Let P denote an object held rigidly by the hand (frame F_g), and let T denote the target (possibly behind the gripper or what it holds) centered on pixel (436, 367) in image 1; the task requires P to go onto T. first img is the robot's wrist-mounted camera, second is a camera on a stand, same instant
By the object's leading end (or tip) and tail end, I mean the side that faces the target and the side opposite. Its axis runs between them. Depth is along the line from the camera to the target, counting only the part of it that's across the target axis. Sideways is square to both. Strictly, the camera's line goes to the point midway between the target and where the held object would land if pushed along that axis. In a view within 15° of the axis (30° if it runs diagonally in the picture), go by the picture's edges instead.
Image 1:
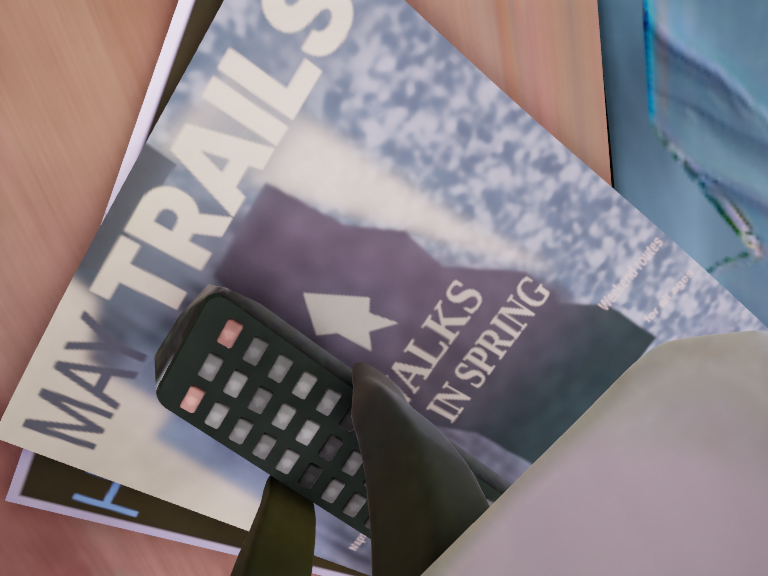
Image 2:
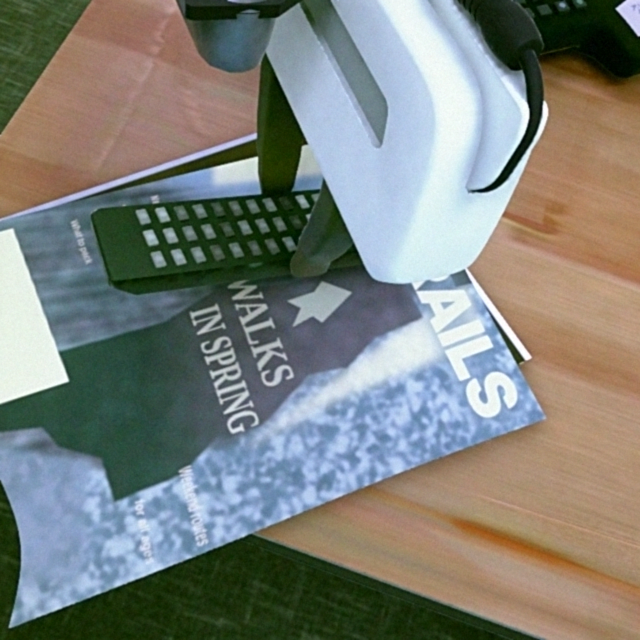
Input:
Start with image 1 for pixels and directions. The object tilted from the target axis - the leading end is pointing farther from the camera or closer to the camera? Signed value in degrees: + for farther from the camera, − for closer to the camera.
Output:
8

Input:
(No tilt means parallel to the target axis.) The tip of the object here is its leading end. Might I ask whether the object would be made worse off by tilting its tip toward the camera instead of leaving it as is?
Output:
No

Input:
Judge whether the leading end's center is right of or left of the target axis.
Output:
Left

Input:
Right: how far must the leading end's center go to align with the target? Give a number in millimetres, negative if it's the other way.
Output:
36.2

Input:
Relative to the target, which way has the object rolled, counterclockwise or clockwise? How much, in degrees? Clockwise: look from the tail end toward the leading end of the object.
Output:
Clockwise, 2°

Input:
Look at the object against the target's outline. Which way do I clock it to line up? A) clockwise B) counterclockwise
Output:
B

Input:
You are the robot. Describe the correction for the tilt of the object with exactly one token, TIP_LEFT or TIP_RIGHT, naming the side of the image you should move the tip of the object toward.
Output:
TIP_LEFT

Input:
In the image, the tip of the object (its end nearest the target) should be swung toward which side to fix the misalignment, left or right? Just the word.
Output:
left
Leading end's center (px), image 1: (374, 444)
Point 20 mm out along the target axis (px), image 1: (453, 391)
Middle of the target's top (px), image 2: (241, 328)
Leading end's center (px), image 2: (257, 248)
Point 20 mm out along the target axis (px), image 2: (241, 314)
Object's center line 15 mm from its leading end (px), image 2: (263, 230)
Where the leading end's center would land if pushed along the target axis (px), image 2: (256, 271)
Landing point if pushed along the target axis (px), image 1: (360, 405)
